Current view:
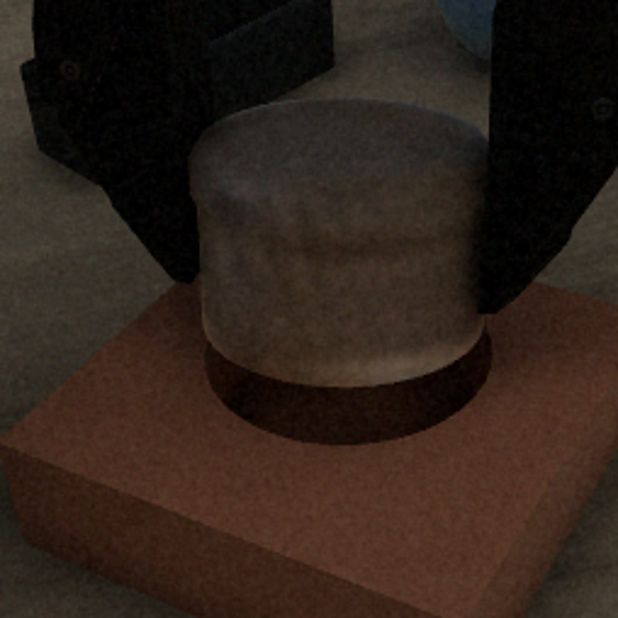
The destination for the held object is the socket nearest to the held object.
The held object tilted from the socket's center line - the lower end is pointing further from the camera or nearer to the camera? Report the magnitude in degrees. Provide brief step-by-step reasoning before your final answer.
If it were straight, the held object would be seen about 54° from end-on
It's seen about 63° from end-on
Its upper end leans 63 - 54 = 9° further from the camera, so its lower end points nearer to the camera
So: 9° nearer
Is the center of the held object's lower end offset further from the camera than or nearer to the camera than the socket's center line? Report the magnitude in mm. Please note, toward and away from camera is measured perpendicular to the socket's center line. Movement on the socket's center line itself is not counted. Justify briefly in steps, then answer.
Lower end at (343, 319), socket at (348, 348)
Gap along the axis ≈ 7.5 mm
Pushed straight in, it lands at (344, 345)
Its miss has a component of 3.0 px further from the camera
Scale that way ≈ 2.62 px/mm
Offset = 3.0 / 2.62 = 1.1 mm
So: 1.1 mm further
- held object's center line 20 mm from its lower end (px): (343, 239)
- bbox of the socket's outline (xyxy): [205, 267, 492, 445]
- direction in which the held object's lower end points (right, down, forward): [-0.01, 0.86, 0.51]
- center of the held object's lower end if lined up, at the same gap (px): (347, 322)
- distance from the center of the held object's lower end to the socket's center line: 1.4 mm
